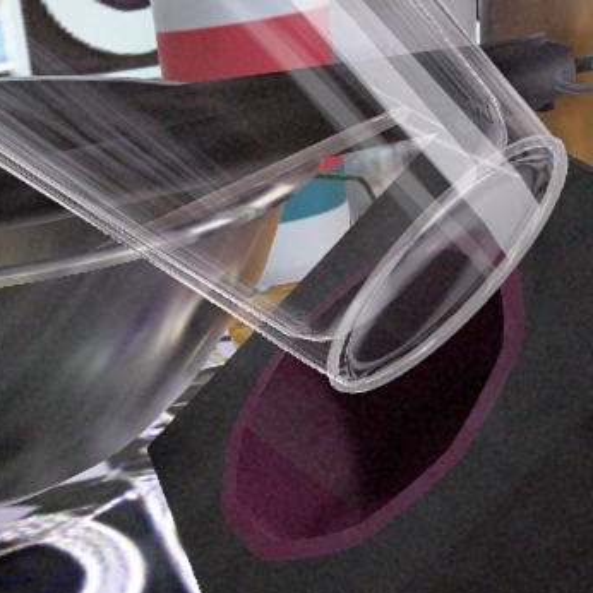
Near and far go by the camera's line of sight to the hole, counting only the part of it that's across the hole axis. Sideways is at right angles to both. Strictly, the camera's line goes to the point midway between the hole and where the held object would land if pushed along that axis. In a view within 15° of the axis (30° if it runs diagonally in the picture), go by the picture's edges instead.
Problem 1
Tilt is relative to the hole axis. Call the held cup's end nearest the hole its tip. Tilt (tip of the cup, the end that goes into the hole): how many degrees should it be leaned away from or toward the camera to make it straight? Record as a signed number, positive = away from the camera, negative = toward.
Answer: 13°

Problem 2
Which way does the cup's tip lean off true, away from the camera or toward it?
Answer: Toward

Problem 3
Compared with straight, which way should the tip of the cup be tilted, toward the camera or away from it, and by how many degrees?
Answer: Away from the camera, 13°

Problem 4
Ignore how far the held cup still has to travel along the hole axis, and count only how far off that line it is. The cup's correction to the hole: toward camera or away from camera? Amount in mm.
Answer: Away from camera, 4.2 mm.

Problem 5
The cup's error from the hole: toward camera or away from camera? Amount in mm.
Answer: Toward camera, 4.2 mm.

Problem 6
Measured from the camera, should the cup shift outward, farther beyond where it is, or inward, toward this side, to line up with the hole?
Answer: Outward

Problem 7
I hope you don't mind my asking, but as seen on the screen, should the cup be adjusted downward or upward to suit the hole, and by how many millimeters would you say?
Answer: Downward, 24.0 mm

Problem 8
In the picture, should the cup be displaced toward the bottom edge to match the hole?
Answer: Yes
